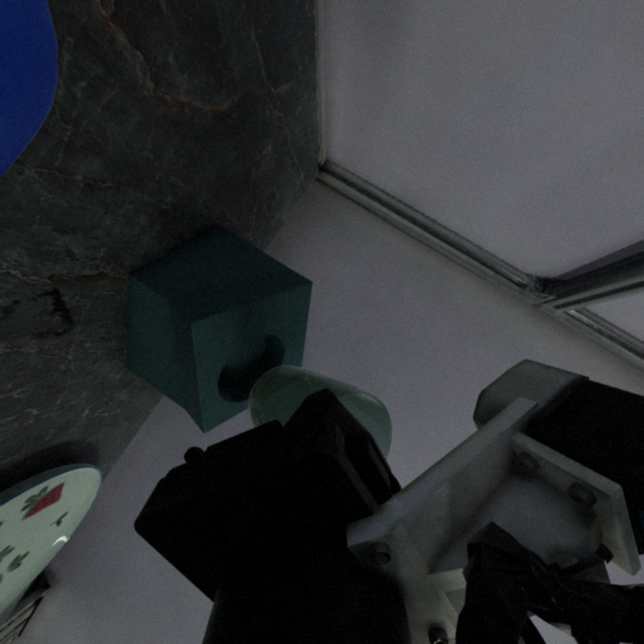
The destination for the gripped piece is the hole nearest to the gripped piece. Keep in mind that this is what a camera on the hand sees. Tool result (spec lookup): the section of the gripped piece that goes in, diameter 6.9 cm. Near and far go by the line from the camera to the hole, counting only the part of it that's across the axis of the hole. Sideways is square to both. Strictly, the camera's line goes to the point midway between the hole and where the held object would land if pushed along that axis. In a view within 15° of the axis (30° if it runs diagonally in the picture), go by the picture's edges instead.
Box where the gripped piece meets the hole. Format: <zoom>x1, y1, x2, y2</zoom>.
<zoom>170, 300, 340, 470</zoom>
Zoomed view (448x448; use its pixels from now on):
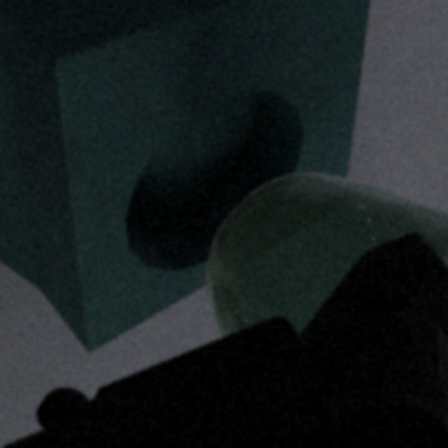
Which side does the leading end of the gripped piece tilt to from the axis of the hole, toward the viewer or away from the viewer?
Away
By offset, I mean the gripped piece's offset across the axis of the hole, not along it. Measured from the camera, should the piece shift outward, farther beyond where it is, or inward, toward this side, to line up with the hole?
Inward
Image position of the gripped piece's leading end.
(292, 258)
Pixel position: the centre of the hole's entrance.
(221, 182)
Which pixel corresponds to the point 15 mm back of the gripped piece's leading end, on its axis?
(312, 277)
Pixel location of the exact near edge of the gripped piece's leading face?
(234, 204)
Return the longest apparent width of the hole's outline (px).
218
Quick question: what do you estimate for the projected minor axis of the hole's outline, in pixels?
125
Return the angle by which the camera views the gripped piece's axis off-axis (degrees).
35
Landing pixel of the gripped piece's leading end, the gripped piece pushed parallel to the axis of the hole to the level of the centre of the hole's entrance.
(233, 203)
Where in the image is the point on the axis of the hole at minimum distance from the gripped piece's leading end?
(281, 238)
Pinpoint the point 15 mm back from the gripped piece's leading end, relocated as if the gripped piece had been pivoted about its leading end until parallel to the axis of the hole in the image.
(322, 286)
